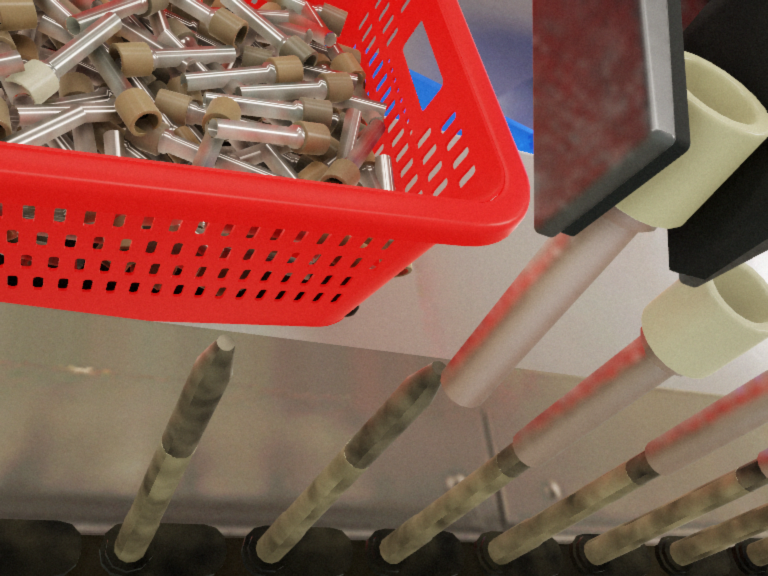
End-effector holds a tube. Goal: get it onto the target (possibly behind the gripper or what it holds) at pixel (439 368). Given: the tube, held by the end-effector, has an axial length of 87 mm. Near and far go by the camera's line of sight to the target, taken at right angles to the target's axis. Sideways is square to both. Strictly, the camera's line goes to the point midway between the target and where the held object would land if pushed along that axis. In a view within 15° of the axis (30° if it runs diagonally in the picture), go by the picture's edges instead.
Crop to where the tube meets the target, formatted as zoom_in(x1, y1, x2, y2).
zoom_in(390, 310, 520, 440)
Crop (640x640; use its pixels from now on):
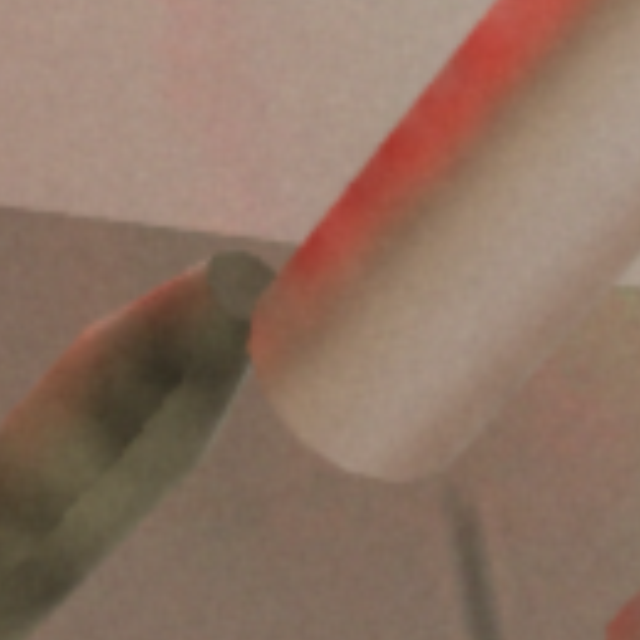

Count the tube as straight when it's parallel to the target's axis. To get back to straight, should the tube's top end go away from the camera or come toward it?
Toward

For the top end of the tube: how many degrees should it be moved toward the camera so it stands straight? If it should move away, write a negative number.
+4°

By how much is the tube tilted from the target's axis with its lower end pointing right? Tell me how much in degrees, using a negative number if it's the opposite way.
4

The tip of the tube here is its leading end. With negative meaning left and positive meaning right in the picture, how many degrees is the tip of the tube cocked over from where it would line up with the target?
4°
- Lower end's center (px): (362, 372)
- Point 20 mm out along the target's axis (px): (447, 70)
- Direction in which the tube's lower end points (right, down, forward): [-0.38, 0.63, 0.68]
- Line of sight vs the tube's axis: 45°
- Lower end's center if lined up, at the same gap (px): (250, 279)
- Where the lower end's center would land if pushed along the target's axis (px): (355, 378)
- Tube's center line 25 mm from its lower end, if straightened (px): (635, 105)
